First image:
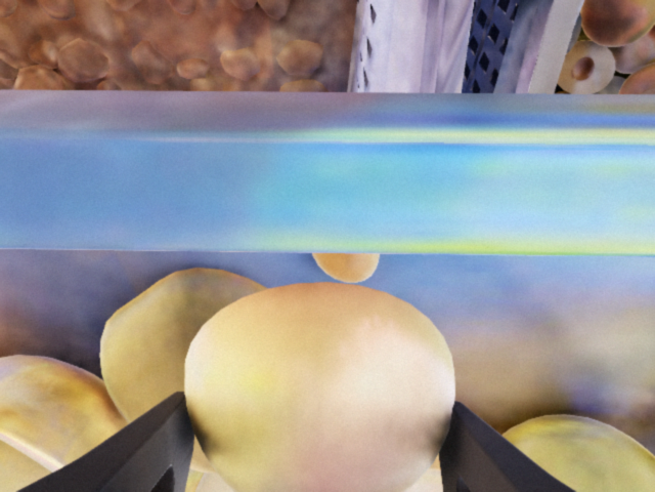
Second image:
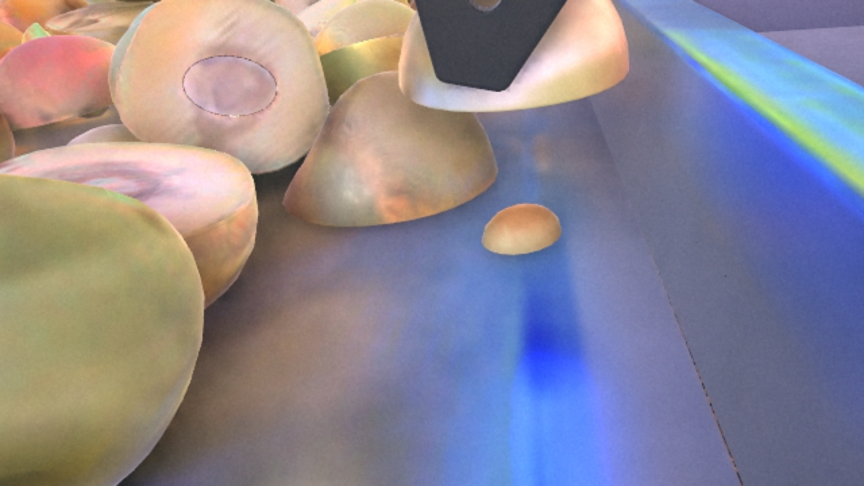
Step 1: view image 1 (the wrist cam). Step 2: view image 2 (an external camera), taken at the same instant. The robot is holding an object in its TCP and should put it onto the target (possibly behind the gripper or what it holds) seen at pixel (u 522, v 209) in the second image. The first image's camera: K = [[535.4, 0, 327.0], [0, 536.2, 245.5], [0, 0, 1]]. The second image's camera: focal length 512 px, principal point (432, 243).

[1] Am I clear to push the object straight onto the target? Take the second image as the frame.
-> Not yet. Move the object 3.5 mm to the right and 5.3 mm nearer to the camera. Then slide it straight on.
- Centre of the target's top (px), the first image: (344, 264)
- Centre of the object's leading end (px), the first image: (321, 380)
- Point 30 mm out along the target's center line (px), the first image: (346, 349)
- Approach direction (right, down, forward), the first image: [0.01, -0.59, 0.81]
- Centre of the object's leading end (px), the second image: (508, 74)
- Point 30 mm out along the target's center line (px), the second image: (522, 102)
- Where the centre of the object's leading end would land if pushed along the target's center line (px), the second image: (509, 200)
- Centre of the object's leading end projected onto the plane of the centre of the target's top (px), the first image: (324, 274)
